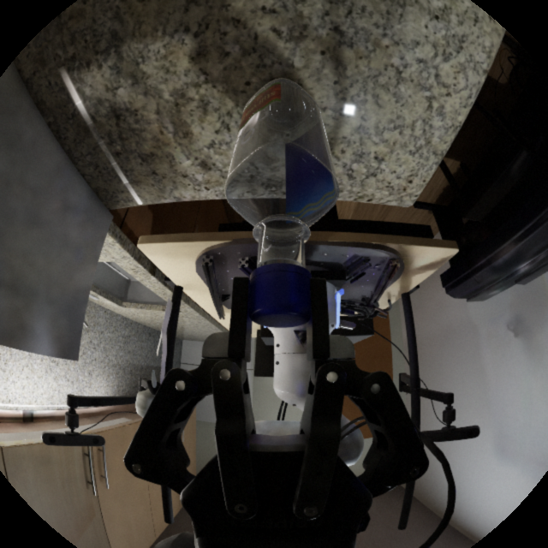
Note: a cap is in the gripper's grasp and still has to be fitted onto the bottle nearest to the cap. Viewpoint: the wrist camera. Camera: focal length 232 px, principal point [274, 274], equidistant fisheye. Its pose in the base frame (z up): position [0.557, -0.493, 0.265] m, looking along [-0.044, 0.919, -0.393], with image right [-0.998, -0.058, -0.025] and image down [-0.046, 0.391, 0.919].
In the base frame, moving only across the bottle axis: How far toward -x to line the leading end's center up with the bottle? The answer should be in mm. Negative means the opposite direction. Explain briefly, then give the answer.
Move to the right ≈ 0.0 mm, along [-1.00, -0.08, 0.00]
Move further from the camera ≈ 3.4 mm, along [-0.08, 1.00, 0.00]
x: 0.0 × -1.0 + 3.4 × -0.08 = -0.3 mm
=> 0.3

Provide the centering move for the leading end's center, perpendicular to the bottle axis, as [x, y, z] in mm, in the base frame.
[-0.3, 3.4, 0.0]

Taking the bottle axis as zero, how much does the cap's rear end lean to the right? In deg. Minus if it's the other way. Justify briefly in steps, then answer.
Leading end at [280, 278]
20 mm back along its center line: [280, 316]
If it were straight, that would be at [280, 317]
The difference has a component of 0.4 px to the right
At about 2.16 px/mm, that's 0.4 / 2.16 = 0.2 mm
Its rear end leans asin(0.2 / 20) = 1° that way, so its leading end points to the left
=> 1

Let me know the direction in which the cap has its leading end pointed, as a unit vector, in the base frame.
[0.00, 0.07, -1.00]

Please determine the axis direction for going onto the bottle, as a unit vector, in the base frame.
[0.00, 0.00, -1.00]

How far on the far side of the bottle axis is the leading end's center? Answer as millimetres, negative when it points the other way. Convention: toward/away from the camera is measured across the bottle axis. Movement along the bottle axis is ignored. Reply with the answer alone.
-3.4

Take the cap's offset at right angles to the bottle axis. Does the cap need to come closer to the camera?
No.

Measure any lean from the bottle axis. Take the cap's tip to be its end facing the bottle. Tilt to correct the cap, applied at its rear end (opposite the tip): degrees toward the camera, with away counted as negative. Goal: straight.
-4°
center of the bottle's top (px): [281, 268]
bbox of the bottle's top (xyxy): [257, 257, 305, 277]
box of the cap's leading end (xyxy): [250, 262, 311, 290]
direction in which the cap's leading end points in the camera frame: [0.02, -0.89, 0.46]
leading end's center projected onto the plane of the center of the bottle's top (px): [281, 265]
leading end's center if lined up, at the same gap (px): [280, 280]
